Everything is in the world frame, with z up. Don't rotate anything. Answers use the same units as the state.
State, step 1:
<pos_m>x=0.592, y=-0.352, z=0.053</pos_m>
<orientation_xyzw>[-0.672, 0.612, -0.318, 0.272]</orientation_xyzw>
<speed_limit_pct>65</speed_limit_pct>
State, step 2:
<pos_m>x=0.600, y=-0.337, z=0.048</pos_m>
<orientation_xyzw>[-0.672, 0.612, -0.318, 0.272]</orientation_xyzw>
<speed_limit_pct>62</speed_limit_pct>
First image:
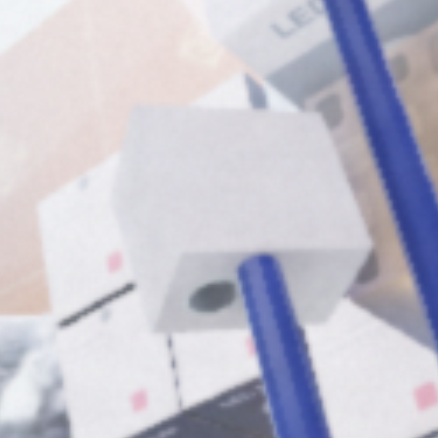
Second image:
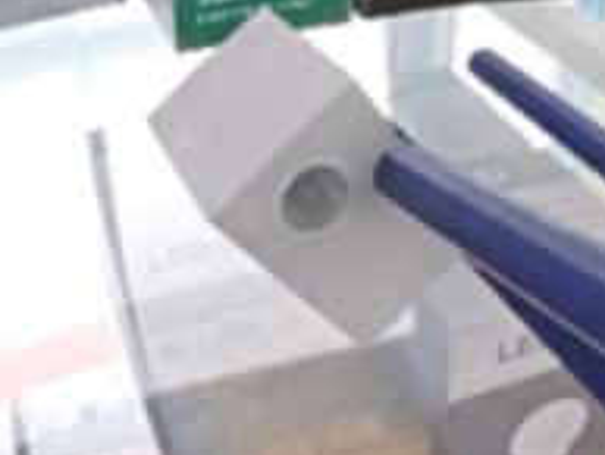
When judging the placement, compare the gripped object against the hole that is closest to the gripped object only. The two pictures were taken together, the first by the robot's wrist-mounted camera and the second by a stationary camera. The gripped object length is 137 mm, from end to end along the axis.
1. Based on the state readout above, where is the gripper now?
x=0.600, y=-0.337, z=0.048
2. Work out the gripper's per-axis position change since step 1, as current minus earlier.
x=0.008, y=0.015, z=-0.005
